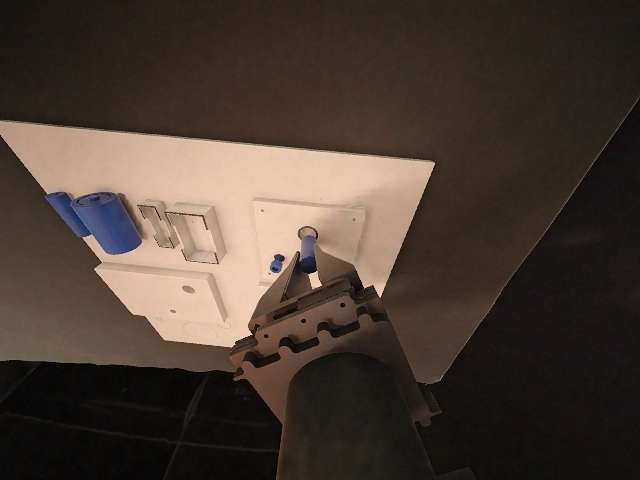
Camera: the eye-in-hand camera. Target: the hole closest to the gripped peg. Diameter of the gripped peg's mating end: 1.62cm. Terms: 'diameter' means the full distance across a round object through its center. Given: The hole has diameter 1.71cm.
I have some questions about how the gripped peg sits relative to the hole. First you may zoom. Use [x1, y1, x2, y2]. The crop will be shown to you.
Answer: [250, 210, 350, 310]
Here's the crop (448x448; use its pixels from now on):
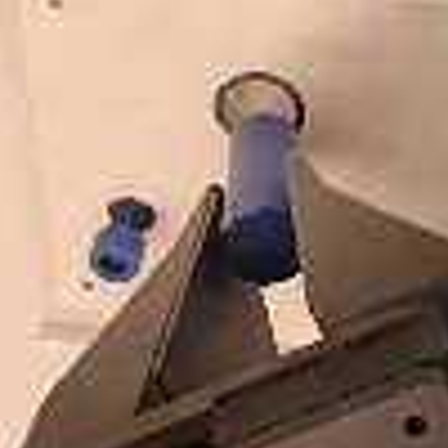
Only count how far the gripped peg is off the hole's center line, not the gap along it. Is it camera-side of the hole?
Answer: No.
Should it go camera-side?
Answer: Yes.
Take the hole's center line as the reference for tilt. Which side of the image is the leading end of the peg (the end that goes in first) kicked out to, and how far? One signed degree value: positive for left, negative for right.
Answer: 4°
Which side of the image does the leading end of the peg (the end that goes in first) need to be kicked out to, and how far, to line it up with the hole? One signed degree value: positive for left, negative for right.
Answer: -4°
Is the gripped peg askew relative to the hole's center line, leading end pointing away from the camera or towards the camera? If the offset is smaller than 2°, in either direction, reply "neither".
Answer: away
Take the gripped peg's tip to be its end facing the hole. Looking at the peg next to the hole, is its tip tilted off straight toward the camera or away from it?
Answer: Its tip is tilted off away from the camera.
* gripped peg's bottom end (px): (264, 144)
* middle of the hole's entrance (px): (259, 110)
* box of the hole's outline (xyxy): [223, 80, 295, 140]
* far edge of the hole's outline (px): (253, 139)
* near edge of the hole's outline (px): (264, 80)
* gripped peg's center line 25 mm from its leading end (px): (265, 190)
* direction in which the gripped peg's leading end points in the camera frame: [-0.06, -0.37, 0.93]
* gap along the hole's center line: 5.9 mm
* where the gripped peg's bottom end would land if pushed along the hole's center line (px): (267, 129)
